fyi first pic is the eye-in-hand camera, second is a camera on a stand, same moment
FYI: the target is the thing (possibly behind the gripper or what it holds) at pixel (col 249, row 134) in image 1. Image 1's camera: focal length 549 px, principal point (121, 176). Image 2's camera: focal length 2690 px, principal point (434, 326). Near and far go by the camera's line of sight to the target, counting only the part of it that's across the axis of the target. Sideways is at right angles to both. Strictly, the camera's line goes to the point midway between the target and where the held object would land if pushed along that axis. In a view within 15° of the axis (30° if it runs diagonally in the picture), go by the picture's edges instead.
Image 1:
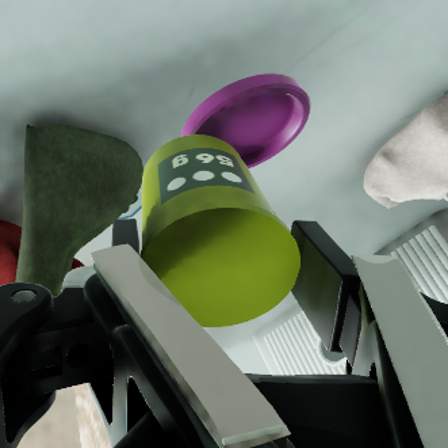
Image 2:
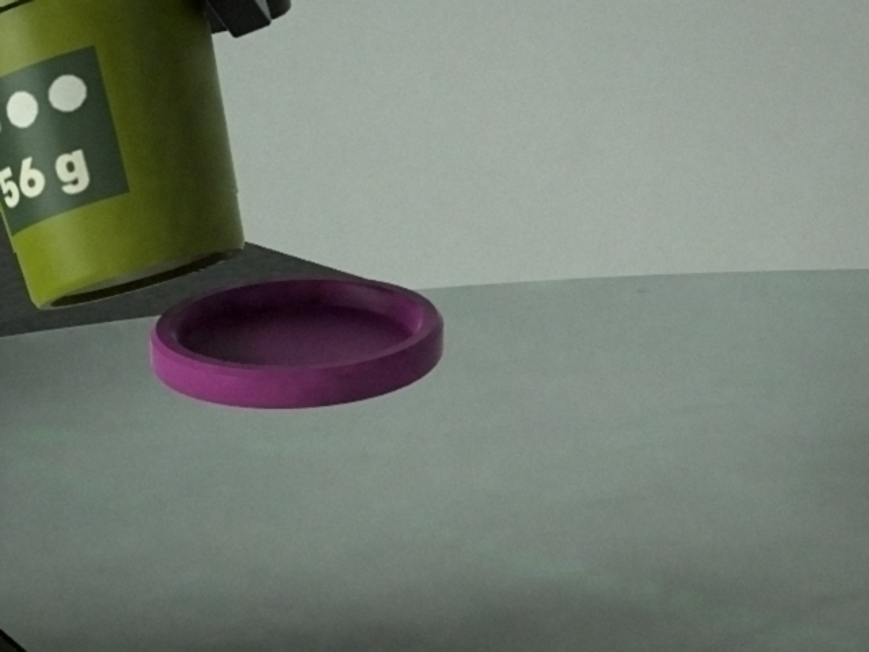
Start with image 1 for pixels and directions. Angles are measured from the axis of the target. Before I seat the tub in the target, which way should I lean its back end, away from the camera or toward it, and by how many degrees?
Away from the camera, by 26 degrees.
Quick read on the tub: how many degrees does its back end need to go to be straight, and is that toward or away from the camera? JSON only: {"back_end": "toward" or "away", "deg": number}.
{"back_end": "away", "deg": 26}
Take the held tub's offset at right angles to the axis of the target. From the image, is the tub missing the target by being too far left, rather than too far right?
Yes
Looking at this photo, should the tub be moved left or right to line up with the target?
It should be moved right.
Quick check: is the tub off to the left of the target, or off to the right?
It's off to the left.
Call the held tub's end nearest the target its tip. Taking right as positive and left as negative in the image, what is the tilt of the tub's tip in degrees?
5°
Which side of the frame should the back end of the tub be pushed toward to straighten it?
Right
